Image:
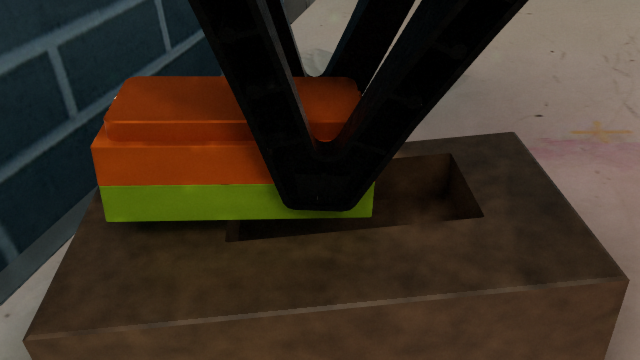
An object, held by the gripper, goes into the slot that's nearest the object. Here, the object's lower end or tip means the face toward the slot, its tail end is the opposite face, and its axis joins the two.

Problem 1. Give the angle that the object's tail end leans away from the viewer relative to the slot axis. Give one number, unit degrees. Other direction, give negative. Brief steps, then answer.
If it were straight, the object would be seen about 57° from end-on
It's seen about 57° from end-on
Its tail end leans 57 - 57 = 0°
Answer: 0
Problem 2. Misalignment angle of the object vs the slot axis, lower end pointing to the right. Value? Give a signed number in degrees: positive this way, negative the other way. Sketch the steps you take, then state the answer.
Lower end at (244, 184)
20 mm back along its center line: (240, 115)
If it were straight, that would be at (232, 115)
The difference has a component of 8.6 px to the right
At about 4.17 px/mm, that's 8.6 / 4.17 = 2.1 mm
Its tail end leans asin(2.1 / 20) = 6° that way, so its lower end points to the left
Answer: -6
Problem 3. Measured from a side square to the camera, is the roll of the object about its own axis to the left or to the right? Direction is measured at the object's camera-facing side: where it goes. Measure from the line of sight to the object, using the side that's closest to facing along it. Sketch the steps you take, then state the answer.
Across its lower end, its midline runs from (120, 186) to (363, 183)
Square to the camera, that would run from (118, 191) to (362, 178)
So it's rolled about 4° to the left
Answer: Left
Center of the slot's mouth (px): (348, 193)
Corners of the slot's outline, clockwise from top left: (233, 173), (450, 152), (485, 217), (224, 242)
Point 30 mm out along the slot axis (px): (343, 89)
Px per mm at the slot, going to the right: 3.7
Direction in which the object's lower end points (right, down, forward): [-0.03, 0.84, 0.54]
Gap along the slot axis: 5.7 mm
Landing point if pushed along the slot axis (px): (247, 202)
